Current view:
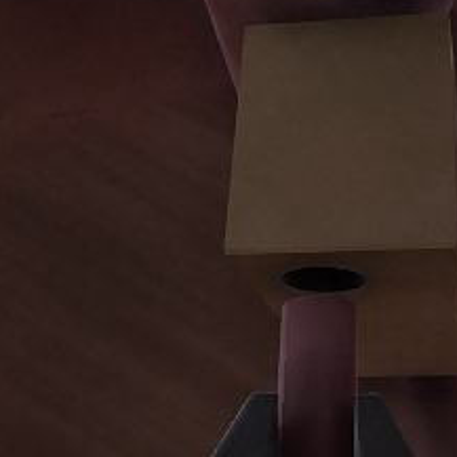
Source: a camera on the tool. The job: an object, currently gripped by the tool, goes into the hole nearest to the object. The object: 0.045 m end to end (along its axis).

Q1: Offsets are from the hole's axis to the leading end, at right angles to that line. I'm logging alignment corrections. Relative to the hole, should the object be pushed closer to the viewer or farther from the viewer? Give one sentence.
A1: It should be pushed farther from the viewer.
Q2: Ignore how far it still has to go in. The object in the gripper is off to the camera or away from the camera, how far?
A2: To the camera, 1.6 mm.
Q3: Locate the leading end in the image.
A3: [319, 308]
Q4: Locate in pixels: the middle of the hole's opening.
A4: [323, 280]
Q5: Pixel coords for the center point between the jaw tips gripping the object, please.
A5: [316, 431]
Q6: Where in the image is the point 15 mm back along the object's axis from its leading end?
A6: [316, 426]
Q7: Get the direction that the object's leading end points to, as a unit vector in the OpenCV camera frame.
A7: [0.01, -0.81, 0.58]
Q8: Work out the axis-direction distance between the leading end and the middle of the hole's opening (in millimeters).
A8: 4.3 mm
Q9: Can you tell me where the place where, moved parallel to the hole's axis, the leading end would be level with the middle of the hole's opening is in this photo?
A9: [321, 276]
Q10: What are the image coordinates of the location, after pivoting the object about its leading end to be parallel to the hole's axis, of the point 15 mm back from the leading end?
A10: [315, 428]
